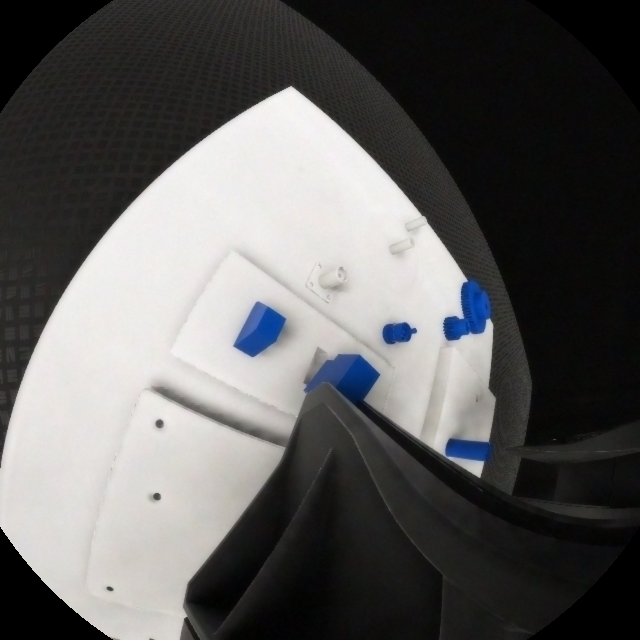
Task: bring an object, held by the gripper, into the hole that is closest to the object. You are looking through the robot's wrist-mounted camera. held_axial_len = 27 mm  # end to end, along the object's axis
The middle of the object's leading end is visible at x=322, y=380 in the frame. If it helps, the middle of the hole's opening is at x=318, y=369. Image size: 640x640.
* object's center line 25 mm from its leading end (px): x=351, y=388
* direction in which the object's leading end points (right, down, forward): [-0.39, 0.11, 0.91]
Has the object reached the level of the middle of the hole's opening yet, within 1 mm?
no
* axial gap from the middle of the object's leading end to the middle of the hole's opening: 9 mm
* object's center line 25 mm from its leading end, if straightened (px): x=364, y=383
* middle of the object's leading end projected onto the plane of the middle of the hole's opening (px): x=309, y=380
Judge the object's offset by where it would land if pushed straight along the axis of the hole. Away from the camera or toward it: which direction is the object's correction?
Away from the camera.
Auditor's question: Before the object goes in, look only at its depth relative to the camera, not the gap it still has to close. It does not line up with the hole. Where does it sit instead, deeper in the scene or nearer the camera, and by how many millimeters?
Nearer the camera, 5 mm
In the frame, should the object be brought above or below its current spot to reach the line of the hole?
Above
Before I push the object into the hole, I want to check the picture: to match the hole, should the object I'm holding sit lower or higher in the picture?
higher
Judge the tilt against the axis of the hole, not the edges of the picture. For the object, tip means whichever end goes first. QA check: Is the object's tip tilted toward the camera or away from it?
The tip is tilted 13° away from the camera.
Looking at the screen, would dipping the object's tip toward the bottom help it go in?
Yes
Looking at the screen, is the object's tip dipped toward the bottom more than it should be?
No
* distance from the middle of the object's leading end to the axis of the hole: 7 mm
